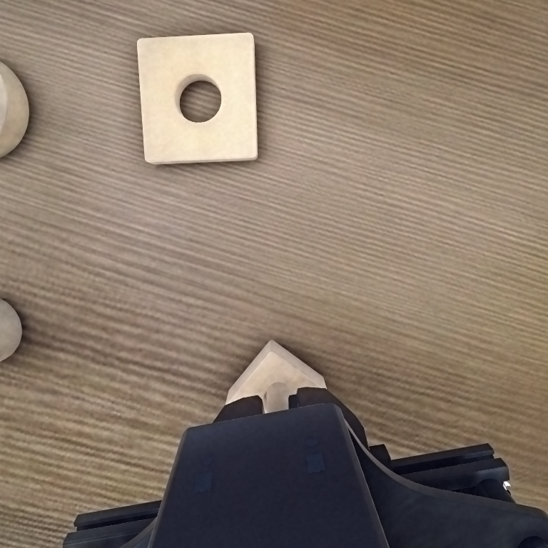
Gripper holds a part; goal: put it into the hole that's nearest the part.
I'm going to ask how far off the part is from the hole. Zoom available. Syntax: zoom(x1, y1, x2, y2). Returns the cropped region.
zoom(220, 320, 330, 430)
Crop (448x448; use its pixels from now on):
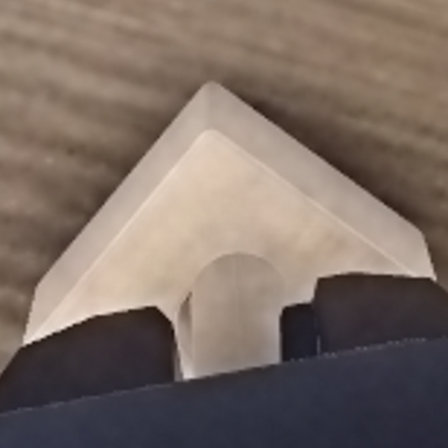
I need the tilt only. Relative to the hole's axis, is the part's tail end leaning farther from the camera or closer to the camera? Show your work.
Leading end at [238, 294]
10 mm back along its center line: [243, 345]
If it were straight, that would be at [240, 339]
The difference has a component of 6.5 px farther from the camera
At about 10.88 px/mm, that's 6.5 / 10.88 = 0.6 mm
Its tail end leans asin(0.6 / 10) = 3° that way, so its leading end points closer to the camera
Answer: farther
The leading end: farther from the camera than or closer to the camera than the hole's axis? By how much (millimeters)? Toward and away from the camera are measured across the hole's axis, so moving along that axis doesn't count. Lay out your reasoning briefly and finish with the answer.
Leading end at [238, 294], hole at [225, 328]
Gap along the axis ≈ 9.1 mm
Pushed straight in, it lands at [237, 258]
Its miss has a component of 69.8 px closer to the camera
Scale that way ≈ 9.8 px/mm
Offset = 69.8 / 9.8 = 7.1 mm
Answer: closer, 7.1 mm
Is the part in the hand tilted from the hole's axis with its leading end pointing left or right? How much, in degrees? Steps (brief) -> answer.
Leading end at [238, 294]
10 mm back along its center line: [243, 345]
If it were straight, that would be at [240, 339]
The difference has a component of 3.0 px right
At about 11.52 px/mm, that's 3.0 / 11.52 = 0.3 mm
Its tail end leans asin(0.3 / 10) = 2° that way, so its leading end points left
Answer: left, 2 degrees
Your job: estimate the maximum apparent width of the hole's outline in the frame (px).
101 px
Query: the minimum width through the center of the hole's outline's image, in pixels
95 px
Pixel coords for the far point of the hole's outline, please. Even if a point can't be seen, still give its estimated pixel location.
[227, 376]
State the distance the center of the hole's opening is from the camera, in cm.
19.5 cm
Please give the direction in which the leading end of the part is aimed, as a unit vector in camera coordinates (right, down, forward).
[-0.03, -0.20, 0.98]
